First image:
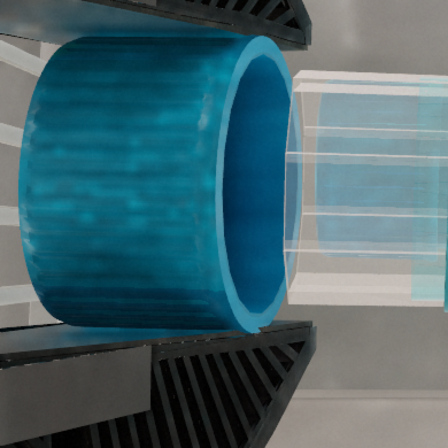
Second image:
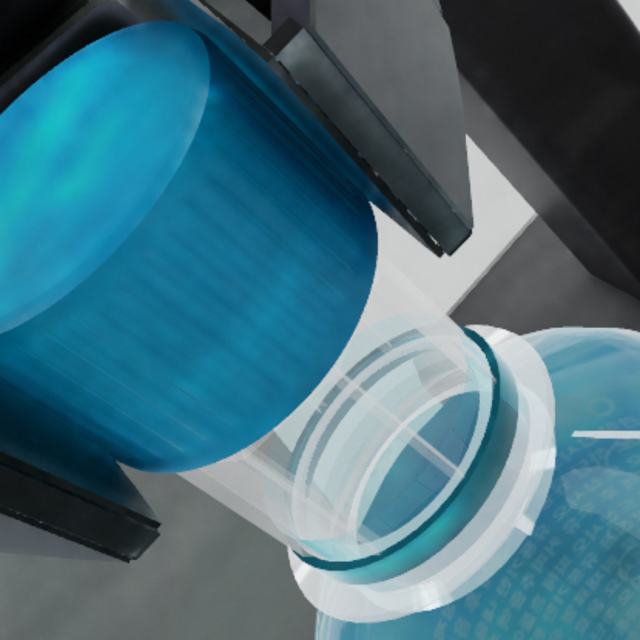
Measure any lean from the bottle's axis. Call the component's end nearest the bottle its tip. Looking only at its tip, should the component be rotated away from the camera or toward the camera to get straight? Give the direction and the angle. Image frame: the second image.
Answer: Toward the camera, 10°
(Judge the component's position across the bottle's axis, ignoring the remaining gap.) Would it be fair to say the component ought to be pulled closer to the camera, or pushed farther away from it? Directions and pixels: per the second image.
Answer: pulled
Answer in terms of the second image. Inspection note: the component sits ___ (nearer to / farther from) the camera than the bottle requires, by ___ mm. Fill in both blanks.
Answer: Farther from, 3.5 mm
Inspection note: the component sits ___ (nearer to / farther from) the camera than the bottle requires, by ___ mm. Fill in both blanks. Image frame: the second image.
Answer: Farther from, 3.5 mm
